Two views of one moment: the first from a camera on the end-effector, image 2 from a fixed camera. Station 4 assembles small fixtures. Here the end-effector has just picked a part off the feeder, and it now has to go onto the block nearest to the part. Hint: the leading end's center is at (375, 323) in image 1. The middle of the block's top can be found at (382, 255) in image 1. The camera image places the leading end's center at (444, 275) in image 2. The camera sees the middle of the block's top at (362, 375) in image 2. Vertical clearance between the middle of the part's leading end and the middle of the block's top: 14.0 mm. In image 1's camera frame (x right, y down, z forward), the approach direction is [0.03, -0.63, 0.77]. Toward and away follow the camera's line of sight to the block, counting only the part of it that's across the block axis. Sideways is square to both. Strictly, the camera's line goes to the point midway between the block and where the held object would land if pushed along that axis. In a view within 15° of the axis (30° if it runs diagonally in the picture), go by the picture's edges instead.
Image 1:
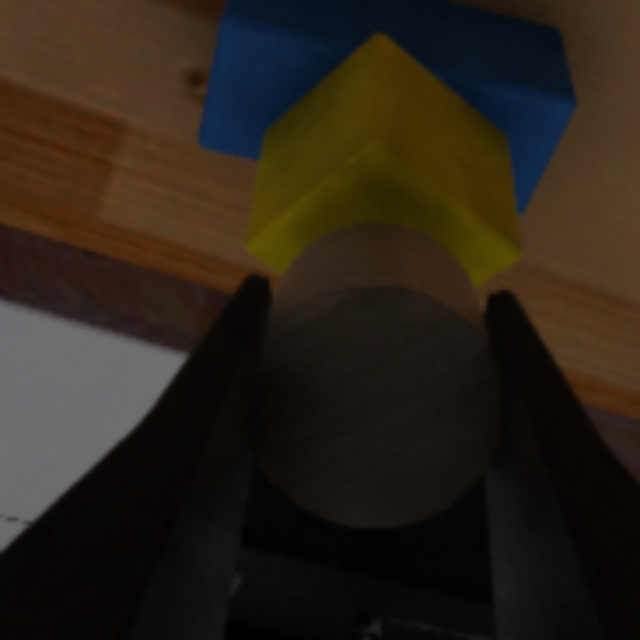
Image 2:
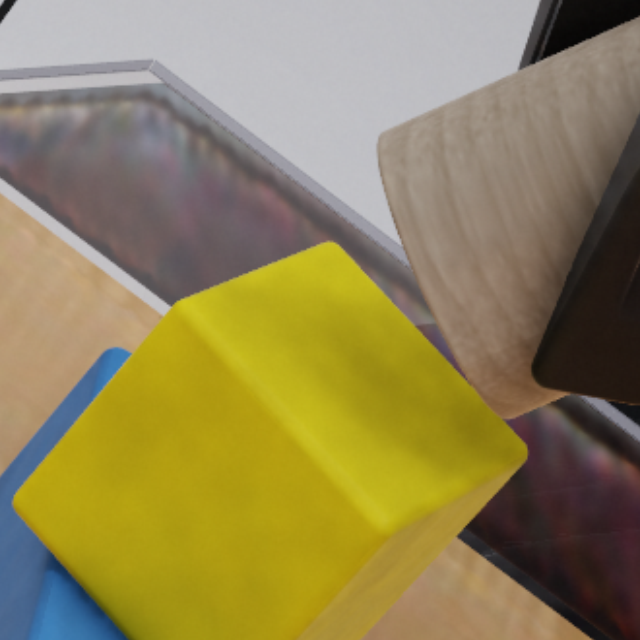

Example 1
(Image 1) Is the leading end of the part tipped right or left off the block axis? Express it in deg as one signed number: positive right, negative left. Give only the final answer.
0
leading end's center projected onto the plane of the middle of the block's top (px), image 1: (378, 255)
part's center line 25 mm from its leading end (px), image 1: (374, 395)
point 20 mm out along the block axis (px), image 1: (380, 356)
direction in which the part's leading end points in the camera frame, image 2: [-0.89, 0.41, 0.22]
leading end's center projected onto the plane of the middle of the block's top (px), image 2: (361, 370)
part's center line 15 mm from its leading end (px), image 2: (584, 214)
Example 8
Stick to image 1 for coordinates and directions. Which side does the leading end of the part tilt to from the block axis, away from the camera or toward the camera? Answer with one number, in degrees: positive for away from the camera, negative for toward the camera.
29
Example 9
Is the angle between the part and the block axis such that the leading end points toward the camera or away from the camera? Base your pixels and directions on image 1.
away
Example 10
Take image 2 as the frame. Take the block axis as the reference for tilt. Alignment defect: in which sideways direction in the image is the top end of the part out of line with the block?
Right
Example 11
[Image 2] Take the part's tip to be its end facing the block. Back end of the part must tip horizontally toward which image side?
Left
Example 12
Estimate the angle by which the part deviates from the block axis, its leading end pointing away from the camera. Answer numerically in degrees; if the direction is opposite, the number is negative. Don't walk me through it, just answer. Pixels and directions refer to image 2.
-16
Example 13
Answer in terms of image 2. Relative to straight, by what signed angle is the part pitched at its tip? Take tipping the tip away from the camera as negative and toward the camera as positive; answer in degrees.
+16°
